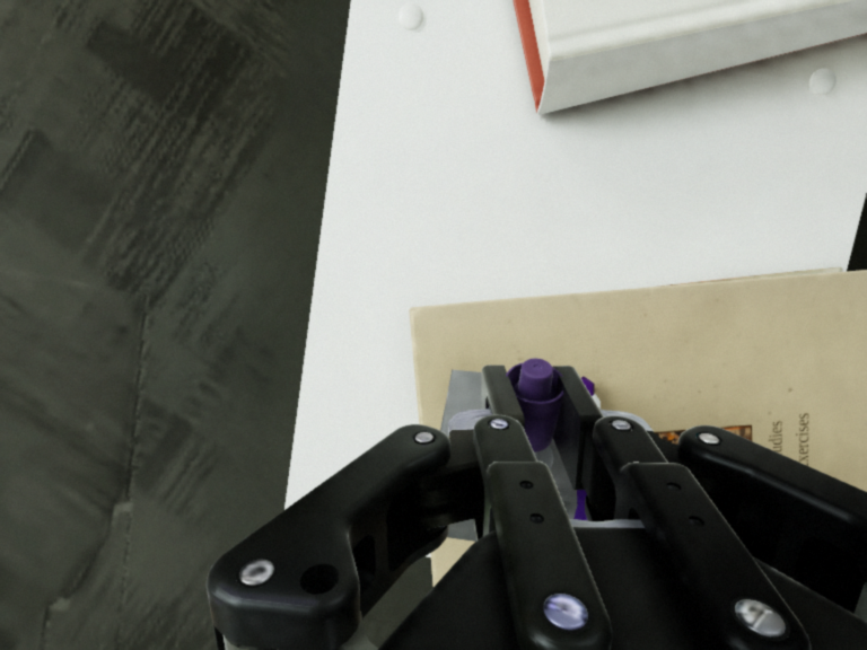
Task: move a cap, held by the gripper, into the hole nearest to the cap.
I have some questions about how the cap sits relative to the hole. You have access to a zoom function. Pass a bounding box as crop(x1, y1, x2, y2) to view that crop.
crop(430, 330, 620, 520)
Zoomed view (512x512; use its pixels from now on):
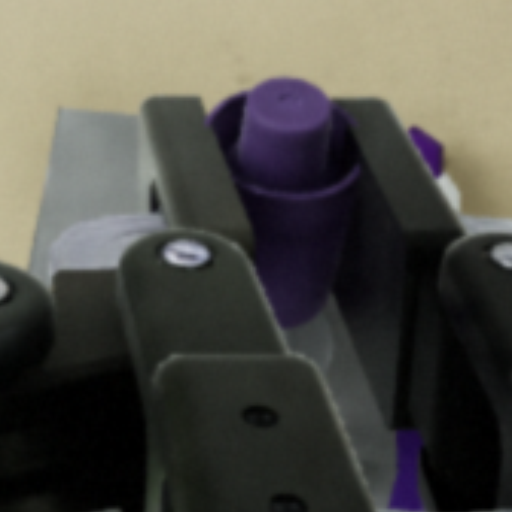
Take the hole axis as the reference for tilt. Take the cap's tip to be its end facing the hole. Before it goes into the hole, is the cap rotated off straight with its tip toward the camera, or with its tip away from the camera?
It's rotated with its tip toward the camera.
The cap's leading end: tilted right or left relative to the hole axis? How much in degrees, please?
0.5° left
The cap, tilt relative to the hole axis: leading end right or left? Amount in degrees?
0.5° left
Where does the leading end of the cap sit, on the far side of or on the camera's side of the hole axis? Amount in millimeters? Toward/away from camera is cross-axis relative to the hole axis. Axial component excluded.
0.3 mm to the far side
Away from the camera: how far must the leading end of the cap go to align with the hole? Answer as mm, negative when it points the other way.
-0.3
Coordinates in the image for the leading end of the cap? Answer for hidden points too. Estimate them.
[264, 279]
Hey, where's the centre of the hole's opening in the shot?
[253, 335]
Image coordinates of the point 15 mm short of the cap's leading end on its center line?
[277, 192]
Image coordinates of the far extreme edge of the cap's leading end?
[270, 231]
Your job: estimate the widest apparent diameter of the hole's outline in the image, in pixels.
159
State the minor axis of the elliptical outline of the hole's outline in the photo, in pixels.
126
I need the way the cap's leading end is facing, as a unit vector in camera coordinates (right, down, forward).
[0.01, 0.80, 0.60]
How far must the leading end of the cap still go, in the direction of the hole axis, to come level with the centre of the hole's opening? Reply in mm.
10.9 mm
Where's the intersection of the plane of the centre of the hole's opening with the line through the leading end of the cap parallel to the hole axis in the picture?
[256, 334]
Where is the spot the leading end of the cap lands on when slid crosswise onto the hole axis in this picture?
[261, 281]
